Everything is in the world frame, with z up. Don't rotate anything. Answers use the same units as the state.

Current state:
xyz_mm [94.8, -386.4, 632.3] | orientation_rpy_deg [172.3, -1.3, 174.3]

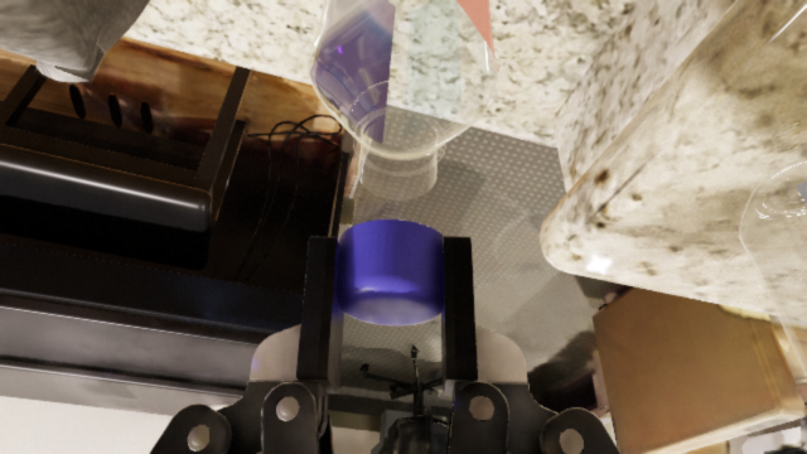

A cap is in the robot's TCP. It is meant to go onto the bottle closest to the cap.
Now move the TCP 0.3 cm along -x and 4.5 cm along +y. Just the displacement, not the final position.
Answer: [-3.0, 45.0, 0.0]
